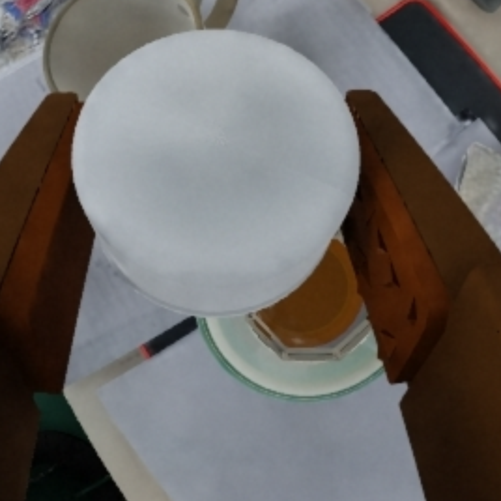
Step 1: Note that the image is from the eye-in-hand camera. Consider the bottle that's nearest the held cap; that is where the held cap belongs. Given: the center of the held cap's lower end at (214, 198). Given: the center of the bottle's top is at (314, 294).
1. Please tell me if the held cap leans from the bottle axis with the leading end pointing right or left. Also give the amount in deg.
left, 10 deg
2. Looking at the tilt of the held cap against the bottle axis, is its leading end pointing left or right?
left
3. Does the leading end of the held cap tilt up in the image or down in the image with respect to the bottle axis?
down
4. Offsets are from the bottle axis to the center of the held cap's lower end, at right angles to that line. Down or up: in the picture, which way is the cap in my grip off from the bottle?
up
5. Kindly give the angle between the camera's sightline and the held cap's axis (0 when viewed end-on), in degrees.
22 deg
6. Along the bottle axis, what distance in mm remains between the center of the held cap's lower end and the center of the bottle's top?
Unclear when looking along the axis: probably 20 to 31 mm. A side view would help.
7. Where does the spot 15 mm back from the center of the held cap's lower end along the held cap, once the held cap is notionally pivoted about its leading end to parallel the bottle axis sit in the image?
(189, 171)
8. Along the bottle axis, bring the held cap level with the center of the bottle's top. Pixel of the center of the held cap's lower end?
(238, 223)
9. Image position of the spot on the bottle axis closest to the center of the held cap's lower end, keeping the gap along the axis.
(321, 298)
